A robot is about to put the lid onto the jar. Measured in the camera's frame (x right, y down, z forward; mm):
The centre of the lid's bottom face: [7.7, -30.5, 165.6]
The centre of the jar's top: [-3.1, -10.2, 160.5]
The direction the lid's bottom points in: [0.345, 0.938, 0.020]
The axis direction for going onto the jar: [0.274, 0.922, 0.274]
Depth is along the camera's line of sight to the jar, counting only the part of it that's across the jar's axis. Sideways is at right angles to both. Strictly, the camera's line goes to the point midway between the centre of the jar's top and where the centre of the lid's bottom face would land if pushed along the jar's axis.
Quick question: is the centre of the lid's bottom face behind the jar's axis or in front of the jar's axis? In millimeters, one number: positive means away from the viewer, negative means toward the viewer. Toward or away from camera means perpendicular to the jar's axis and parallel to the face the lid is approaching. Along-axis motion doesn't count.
10.2
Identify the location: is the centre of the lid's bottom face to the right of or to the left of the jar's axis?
right
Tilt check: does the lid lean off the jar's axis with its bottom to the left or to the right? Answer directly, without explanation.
right
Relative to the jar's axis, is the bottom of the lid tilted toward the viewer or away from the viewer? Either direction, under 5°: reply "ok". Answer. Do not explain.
toward
